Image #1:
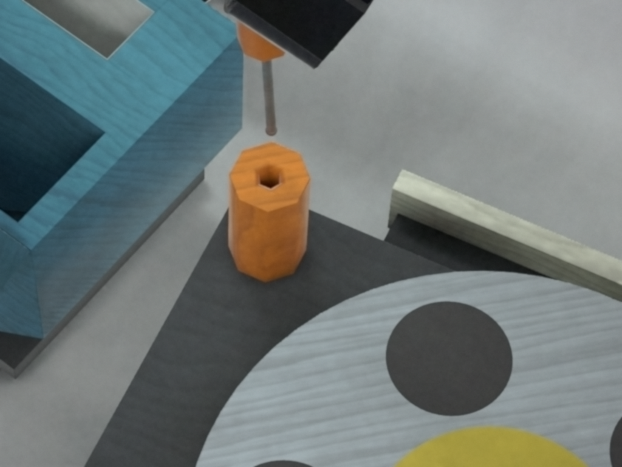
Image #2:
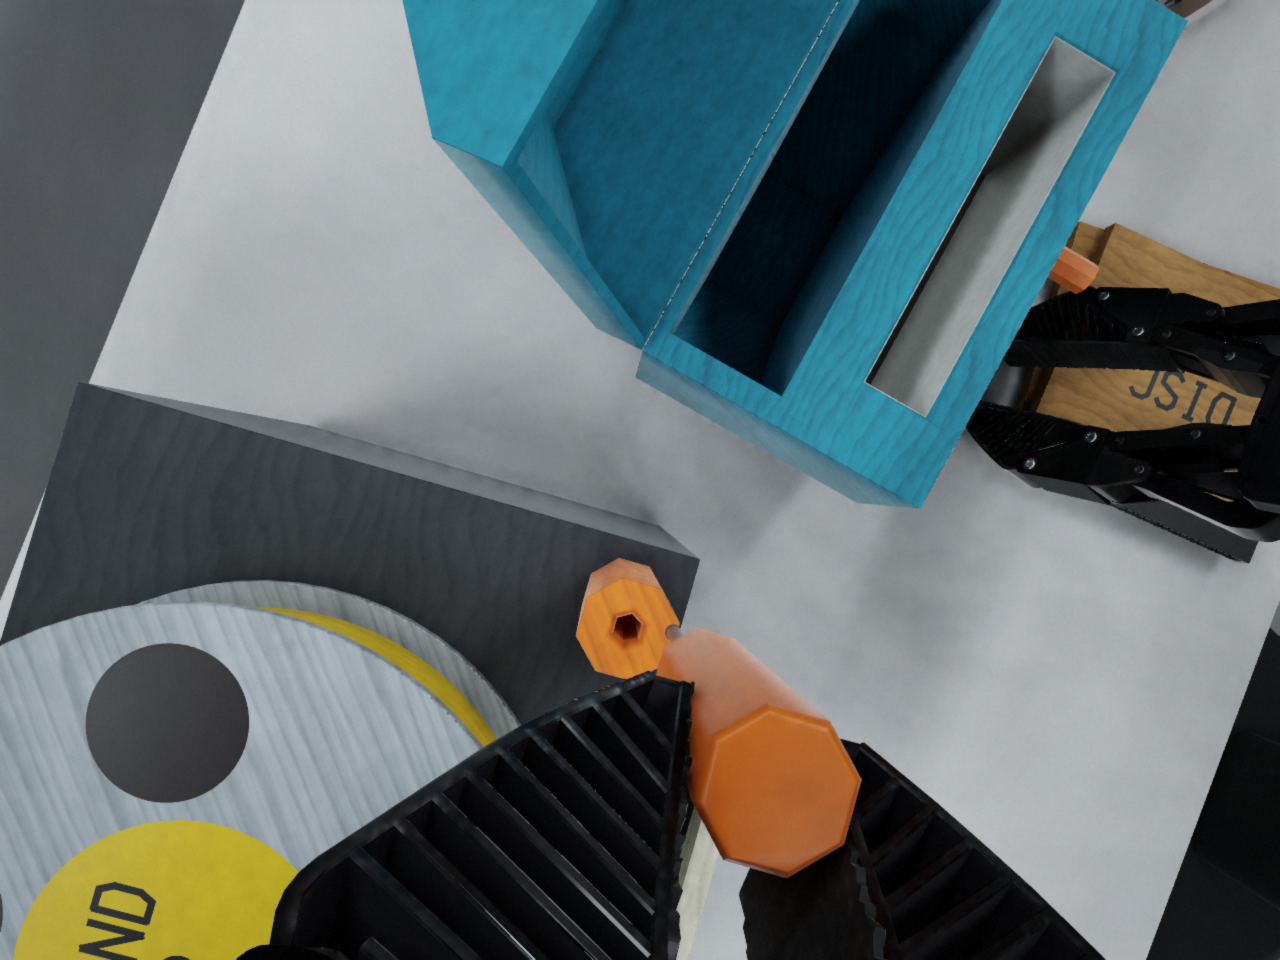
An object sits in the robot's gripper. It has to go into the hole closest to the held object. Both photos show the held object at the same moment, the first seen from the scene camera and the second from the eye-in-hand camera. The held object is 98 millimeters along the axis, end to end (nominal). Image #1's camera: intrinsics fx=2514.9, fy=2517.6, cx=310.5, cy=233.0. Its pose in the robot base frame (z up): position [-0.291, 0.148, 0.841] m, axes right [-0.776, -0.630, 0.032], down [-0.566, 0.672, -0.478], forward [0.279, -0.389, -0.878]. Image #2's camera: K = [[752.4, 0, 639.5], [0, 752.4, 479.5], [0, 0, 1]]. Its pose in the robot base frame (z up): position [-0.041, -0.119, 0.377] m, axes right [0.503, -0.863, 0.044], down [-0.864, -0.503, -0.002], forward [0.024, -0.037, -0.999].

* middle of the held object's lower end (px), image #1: (271, 133)
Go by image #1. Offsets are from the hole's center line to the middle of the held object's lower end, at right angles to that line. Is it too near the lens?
No
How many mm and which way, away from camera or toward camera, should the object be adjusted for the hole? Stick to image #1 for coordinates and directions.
9.4 mm toward the camera.
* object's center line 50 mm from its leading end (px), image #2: (703, 679)
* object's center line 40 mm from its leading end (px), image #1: (266, 57)
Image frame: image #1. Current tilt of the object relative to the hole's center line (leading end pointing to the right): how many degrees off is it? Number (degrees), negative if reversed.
3
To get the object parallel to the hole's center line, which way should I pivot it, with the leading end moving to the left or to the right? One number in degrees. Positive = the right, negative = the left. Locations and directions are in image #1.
-3
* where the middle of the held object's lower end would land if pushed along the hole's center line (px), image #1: (271, 148)
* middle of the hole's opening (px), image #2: (628, 629)
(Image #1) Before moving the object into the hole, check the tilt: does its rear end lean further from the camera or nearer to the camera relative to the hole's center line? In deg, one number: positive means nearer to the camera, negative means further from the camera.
-1
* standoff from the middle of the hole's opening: 8.4 mm
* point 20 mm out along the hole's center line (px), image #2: (630, 649)
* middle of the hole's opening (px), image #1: (269, 176)
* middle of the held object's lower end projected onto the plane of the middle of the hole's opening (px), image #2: (669, 624)
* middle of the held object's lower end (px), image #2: (672, 631)
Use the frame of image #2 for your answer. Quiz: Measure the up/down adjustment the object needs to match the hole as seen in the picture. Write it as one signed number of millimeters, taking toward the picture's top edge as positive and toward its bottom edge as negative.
-1.2 mm
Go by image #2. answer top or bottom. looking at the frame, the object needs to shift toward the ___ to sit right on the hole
bottom
